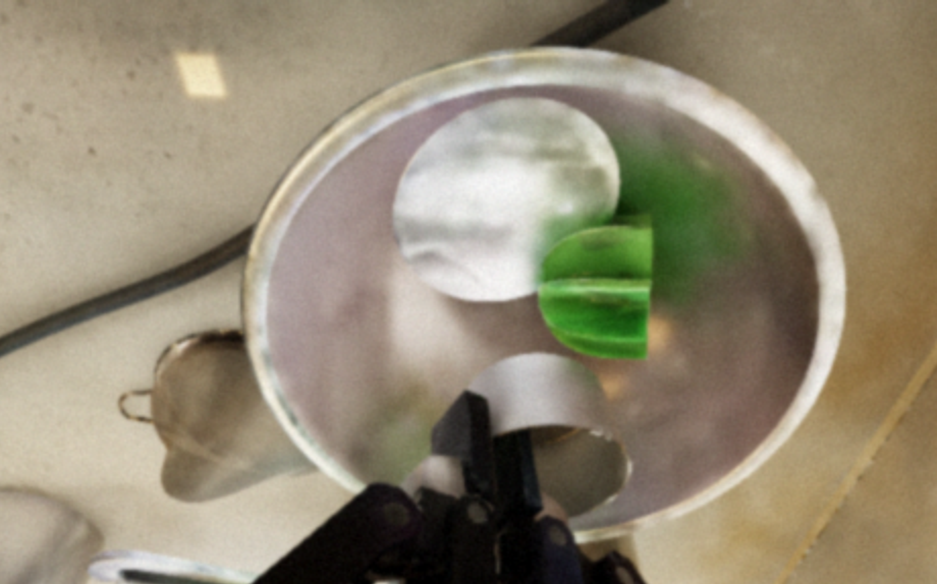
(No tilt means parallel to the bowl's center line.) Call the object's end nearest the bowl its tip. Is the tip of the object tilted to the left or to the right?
The tip is tilted to the left.

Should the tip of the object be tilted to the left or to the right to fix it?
The tip should be tilted to the right.

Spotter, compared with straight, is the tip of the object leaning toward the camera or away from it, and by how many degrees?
Toward the camera, 7°

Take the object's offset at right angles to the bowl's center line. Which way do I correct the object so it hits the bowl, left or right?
right

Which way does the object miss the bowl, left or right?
left
